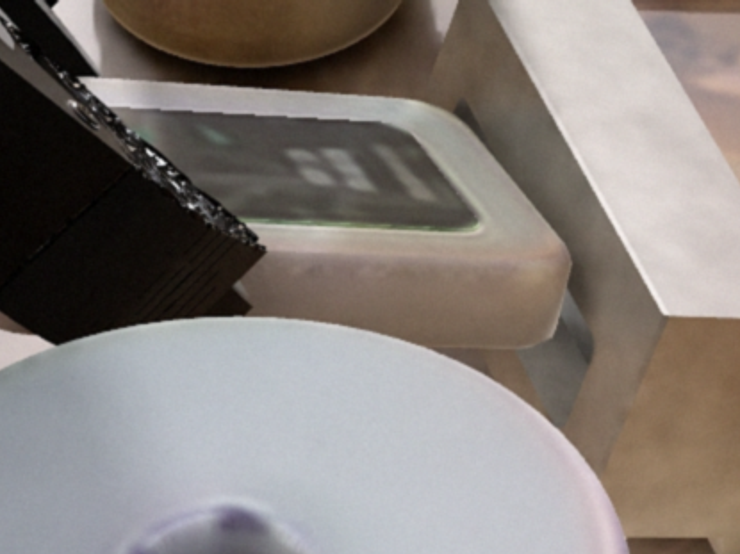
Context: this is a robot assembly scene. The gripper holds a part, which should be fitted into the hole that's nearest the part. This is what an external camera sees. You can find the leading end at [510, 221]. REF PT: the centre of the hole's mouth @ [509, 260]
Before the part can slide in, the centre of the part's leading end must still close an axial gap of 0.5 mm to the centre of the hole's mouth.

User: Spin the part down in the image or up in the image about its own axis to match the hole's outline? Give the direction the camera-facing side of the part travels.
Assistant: Down
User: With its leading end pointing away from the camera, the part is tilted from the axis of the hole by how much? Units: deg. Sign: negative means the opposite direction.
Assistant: 0
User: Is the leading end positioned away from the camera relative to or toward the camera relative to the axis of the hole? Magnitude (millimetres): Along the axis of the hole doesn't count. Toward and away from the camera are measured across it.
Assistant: 0.9 mm toward
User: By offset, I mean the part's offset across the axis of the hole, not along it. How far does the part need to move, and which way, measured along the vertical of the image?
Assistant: 6.3 mm toward the bottom
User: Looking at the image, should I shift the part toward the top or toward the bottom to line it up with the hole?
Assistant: Shift it toward the bottom of the image.
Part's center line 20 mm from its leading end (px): [396, 215]
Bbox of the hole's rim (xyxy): [427, 91, 598, 438]
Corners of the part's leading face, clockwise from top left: [461, 111], [583, 256], [561, 337], [441, 189]
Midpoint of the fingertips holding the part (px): [194, 230]
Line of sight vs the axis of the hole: 63 degrees
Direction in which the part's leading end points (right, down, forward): [0.90, 0.02, 0.44]
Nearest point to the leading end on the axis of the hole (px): [506, 260]
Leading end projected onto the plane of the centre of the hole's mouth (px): [513, 221]
